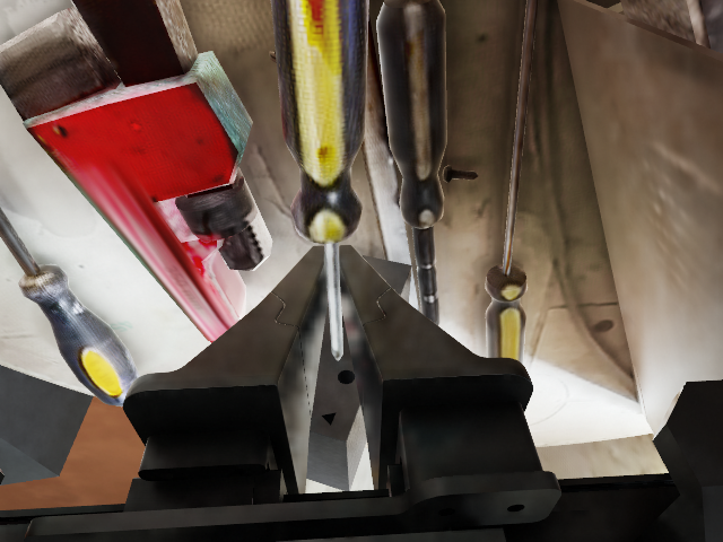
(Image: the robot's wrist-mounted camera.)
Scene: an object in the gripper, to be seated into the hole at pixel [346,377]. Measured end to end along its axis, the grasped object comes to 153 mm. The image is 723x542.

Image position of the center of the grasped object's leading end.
[337, 359]
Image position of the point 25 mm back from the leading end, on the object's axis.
[336, 315]
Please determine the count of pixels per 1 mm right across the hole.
2.7
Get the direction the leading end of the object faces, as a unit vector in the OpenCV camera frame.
[-0.02, 0.73, 0.69]
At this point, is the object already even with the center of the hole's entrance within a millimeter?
Yes
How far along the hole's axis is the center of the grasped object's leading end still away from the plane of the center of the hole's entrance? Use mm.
0 mm
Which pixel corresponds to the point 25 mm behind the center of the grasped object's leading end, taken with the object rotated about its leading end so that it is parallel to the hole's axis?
[335, 315]
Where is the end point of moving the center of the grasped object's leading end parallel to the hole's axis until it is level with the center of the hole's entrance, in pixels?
[337, 359]
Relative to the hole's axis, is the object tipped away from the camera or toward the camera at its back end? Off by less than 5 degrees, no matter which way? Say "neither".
neither
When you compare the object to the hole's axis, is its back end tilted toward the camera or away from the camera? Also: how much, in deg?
Toward, 1 degree
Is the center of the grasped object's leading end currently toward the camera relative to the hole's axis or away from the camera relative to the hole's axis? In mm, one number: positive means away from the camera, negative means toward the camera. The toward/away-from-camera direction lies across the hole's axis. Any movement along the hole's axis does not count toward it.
8
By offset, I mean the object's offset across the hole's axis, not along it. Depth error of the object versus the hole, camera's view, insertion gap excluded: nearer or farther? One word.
farther
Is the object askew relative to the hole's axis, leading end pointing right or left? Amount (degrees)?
Left, 1 degree
